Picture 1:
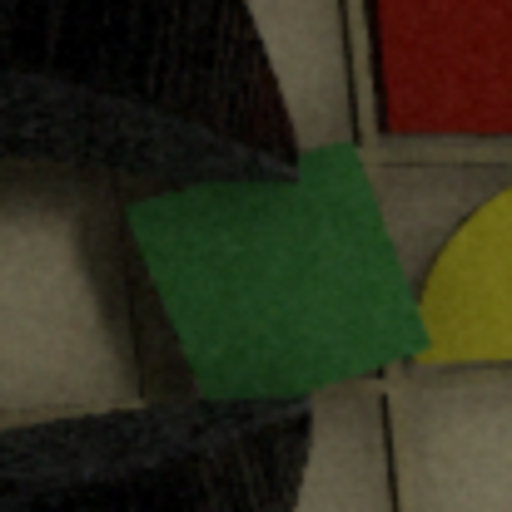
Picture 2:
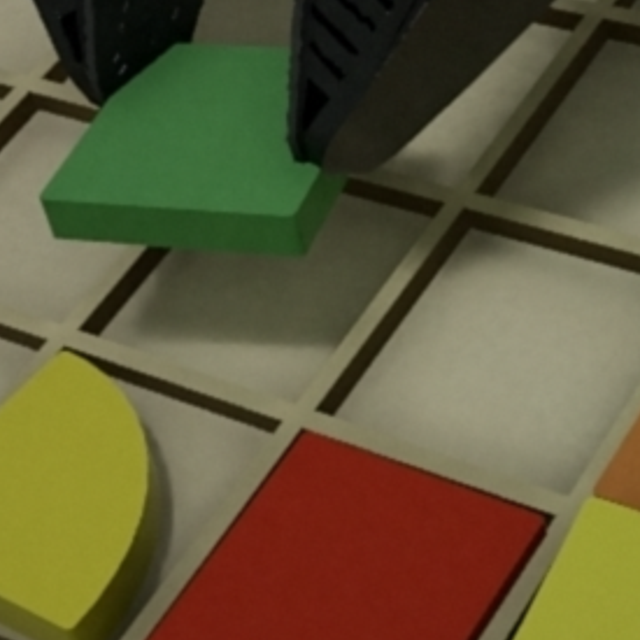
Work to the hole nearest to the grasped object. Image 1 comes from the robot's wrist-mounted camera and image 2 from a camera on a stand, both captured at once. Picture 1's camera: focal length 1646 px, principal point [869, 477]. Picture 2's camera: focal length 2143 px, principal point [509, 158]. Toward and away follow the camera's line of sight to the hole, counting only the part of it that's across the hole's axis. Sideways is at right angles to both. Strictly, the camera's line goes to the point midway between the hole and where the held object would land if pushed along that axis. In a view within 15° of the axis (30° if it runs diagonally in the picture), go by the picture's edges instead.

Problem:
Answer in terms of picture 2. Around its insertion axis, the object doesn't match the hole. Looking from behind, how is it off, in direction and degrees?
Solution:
Counter-clockwise by 16°
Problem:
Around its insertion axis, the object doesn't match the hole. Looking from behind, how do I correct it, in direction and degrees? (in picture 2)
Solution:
Clockwise by 16°
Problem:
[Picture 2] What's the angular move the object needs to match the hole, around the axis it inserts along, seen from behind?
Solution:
16 degrees clockwise
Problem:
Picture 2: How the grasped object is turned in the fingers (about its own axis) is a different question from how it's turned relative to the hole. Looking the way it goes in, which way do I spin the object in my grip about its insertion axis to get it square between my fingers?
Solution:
Clockwise
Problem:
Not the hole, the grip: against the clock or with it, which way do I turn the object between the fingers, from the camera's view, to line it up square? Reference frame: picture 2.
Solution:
with
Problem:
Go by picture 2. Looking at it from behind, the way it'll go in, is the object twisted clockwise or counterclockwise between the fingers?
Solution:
counterclockwise
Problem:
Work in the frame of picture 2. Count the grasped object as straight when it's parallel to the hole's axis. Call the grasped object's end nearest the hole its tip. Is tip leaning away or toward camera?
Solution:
toward
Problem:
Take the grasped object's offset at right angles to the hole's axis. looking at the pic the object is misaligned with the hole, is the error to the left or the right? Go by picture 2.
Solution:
to the right
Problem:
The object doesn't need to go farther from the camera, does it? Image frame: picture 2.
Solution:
No, it doesn't.
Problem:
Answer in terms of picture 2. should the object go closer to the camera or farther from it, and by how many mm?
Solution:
closer to the camera, 1.8 mm
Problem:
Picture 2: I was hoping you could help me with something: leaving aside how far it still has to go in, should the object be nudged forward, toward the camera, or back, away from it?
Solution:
forward
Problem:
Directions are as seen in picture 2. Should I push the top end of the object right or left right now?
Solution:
Left
